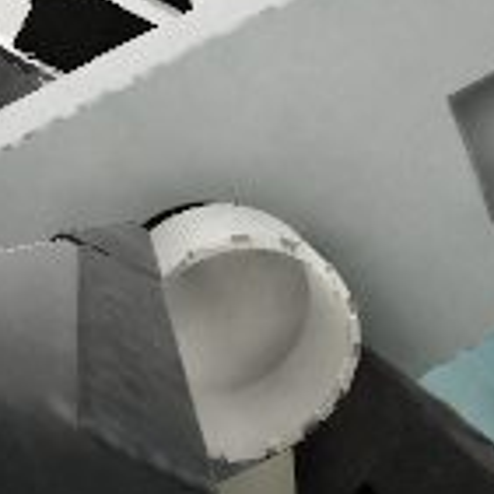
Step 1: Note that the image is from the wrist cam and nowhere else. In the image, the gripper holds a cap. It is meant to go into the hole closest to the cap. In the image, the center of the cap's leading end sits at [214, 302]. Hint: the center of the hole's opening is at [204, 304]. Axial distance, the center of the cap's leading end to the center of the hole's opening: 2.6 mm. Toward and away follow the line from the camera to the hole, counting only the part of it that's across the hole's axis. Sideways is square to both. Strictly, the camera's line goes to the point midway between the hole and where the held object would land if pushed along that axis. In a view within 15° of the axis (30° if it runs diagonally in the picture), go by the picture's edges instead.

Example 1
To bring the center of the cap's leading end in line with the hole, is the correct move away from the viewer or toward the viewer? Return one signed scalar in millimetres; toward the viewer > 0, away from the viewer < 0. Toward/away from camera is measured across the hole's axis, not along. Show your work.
Leading end at [214, 302], hole at [204, 304]
Gap along the axis ≈ 2.6 mm
Pushed straight in, it lands at [211, 296]
Its miss has a component of 4.5 px toward the viewer
Scale that way ≈ 6.33 px/mm
Offset = 4.5 / 6.33 = 0.7 mm
Answer: -0.7
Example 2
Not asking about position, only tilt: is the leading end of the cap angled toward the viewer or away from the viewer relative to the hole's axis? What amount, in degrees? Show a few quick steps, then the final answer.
If it were straight, the cap would be seen about 25° from end-on
It's seen about 24° from end-on
Its tail end leans 25 - 24 = 1° toward the viewer, so its leading end points away from the viewer
Answer: Away, 1°
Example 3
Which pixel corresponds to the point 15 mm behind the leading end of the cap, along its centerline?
[238, 345]
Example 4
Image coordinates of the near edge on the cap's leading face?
[170, 213]
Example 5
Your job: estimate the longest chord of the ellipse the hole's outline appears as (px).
213 px
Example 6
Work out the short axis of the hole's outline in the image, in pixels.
193 px
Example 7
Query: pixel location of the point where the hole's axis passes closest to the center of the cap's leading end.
[207, 311]
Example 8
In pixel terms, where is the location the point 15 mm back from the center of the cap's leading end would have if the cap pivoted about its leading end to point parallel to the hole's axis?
[237, 346]
